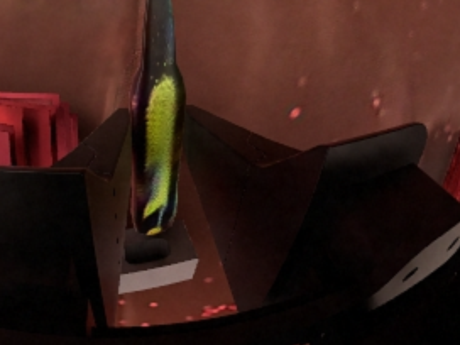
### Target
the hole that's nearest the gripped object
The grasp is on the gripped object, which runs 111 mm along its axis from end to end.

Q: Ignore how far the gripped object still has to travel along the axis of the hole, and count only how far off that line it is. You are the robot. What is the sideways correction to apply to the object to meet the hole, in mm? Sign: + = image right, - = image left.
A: -1.9 mm
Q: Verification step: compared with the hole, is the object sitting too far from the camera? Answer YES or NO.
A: YES
